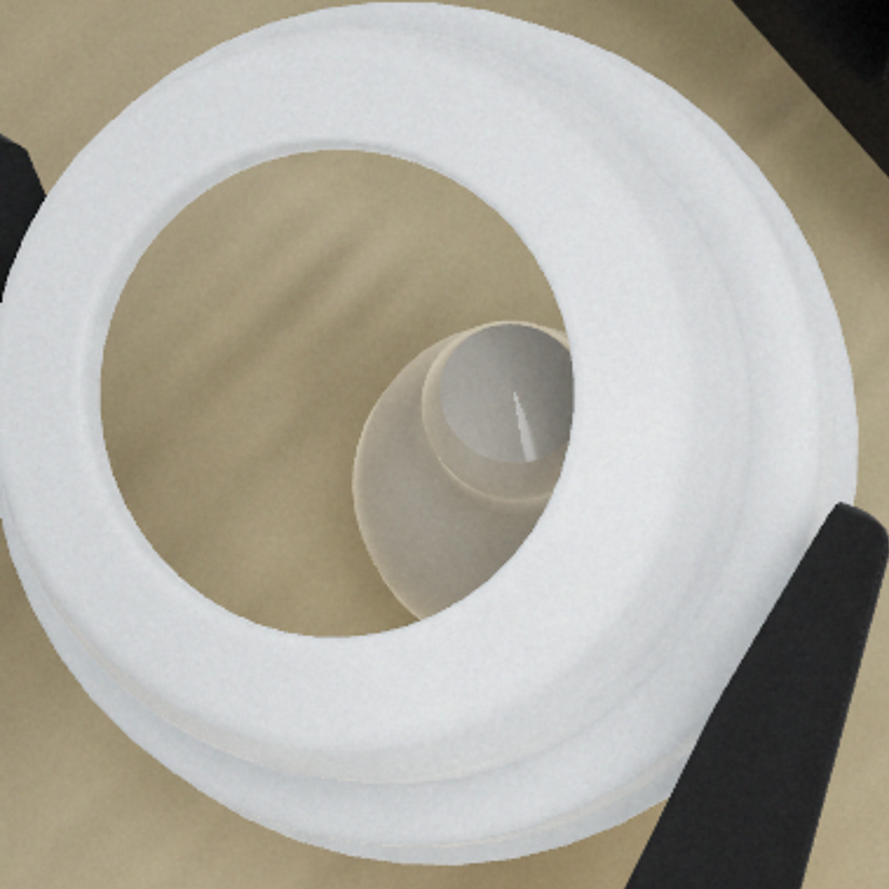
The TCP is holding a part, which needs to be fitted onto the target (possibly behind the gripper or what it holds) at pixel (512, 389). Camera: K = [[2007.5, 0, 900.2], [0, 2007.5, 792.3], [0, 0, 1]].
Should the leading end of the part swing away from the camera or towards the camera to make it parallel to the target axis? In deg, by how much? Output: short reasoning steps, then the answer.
Leading end at [446, 449]
20 mm back along its center line: [350, 402]
If it were straight, that would be at [426, 343]
The difference has a component of 49.5 px towards the camera
At about 18.54 px/mm, that's 49.5 / 18.54 = 2.7 mm
Its tail end leans asin(2.7 / 20) = 8° that way, so its leading end points away from the camera
So: Towards, 8°

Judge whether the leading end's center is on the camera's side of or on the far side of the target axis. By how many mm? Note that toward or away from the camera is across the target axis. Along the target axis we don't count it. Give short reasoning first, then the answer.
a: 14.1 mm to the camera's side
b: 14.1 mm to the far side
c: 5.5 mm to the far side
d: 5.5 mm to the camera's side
Leading end at [446, 449], target at [512, 389]
Gap along the axis ≈ 6.6 mm
Pushed straight on, it lands at [451, 477]
Its miss has a component of 82.1 px towards the camera
Scale that way ≈ 14.83 px/mm
Offset = 82.1 / 14.83 = 5.5 mm
So: d

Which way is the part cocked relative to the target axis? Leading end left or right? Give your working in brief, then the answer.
Leading end at [446, 449]
20 mm back along its center line: [350, 402]
If it were straight, that would be at [426, 343]
The difference has a component of 83.5 px left
At about 19.52 px/mm, that's 83.5 / 19.52 = 4.3 mm
Its tail end leans asin(4.3 / 20) = 12° that way, so its leading end points right
So: Right
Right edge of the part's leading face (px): [856, 402]
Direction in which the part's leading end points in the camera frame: [0.03, -0.05, 1.00]
